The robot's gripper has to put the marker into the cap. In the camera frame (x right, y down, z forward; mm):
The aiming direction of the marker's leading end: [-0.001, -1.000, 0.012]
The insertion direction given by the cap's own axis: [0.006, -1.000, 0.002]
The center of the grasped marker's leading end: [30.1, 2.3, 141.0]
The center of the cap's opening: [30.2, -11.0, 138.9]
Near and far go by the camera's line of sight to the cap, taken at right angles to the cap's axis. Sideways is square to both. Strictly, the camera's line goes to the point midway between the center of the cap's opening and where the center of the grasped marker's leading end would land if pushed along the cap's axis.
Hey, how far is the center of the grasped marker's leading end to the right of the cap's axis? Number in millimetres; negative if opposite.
-0.5

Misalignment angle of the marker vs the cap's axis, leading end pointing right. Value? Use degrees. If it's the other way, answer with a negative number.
-0.5

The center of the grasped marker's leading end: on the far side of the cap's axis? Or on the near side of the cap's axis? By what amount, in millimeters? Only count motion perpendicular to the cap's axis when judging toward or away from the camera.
2.1 mm to the far side
